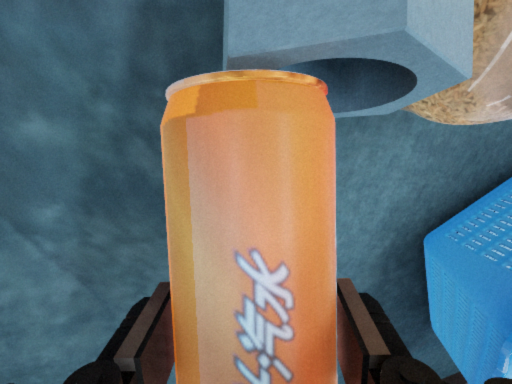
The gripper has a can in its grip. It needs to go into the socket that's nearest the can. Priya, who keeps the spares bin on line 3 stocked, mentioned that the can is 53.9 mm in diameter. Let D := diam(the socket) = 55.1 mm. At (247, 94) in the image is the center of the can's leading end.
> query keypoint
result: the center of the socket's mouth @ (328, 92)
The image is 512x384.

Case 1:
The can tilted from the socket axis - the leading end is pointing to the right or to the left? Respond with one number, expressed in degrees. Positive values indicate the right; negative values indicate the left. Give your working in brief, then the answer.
Leading end at (247, 94)
50 mm back along its center line: (252, 247)
If it were straight, that would be at (243, 251)
The difference has a component of 7.0 px to the right
At about 3.05 px/mm, that's 7.0 / 3.05 = 2.3 mm
Its tail end leans asin(2.3 / 50) = 3° that way, so its leading end points to the left
So: -3
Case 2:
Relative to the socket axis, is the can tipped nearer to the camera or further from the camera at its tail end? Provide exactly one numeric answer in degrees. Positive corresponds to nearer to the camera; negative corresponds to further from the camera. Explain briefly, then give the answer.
If it were straight, the can would be seen about 72° from end-on
It's seen about 77° from end-on
Its tail end leans 77 - 72 = 5° further from the camera, so its leading end points nearer to the camera
So: -5
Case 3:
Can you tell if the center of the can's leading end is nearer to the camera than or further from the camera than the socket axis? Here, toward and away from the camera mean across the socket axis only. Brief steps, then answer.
Leading end at (247, 94), socket at (328, 92)
Gap along the axis ≈ 4.5 mm
Pushed straight in, it lands at (247, 79)
Its miss has a component of 14.2 px nearer to the camera
Scale that way ≈ 1.05 px/mm
Offset = 14.2 / 1.05 = 13.5 mm
So: nearer
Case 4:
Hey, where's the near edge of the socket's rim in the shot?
(343, 57)
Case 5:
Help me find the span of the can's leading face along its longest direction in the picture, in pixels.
163
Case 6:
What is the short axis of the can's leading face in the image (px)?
40
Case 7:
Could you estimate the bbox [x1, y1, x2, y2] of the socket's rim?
[251, 57, 417, 113]
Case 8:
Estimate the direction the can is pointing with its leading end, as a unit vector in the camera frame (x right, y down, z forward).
[-0.03, -1.00, -0.09]
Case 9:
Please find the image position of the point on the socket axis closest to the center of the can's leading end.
(328, 105)
